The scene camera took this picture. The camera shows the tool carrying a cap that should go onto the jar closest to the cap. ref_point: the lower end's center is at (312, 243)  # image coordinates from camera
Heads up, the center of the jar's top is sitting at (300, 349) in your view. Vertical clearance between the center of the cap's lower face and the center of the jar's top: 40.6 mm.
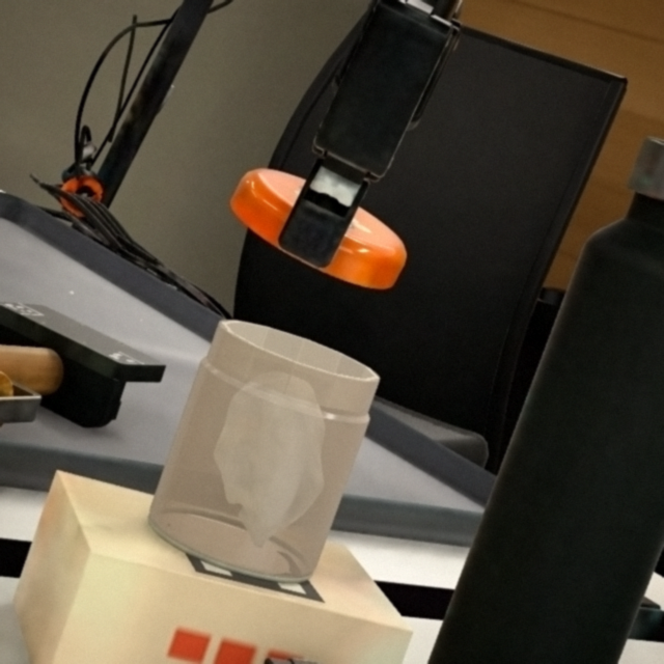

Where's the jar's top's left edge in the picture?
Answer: (222, 322)

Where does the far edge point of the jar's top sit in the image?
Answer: (304, 338)

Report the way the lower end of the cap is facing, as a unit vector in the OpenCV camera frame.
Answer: [-0.45, 0.85, 0.26]

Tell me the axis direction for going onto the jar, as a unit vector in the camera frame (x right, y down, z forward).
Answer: [-0.33, 0.93, 0.14]

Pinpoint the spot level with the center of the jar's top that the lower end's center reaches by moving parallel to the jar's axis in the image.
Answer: (278, 339)

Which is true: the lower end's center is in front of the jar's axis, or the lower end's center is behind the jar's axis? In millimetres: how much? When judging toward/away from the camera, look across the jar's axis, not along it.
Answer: Unclear from this view: probably between 3.0 mm behind and 15.0 mm behind. A closer look or another angle would help.

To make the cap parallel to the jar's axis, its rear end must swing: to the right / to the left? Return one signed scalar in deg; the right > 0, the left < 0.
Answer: -8

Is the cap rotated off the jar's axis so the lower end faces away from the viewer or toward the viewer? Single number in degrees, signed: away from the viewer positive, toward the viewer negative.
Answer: 7

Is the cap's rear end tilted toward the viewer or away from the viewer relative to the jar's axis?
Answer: toward

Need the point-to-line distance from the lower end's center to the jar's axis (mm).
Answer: 11.5

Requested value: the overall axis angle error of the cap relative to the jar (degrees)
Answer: 11
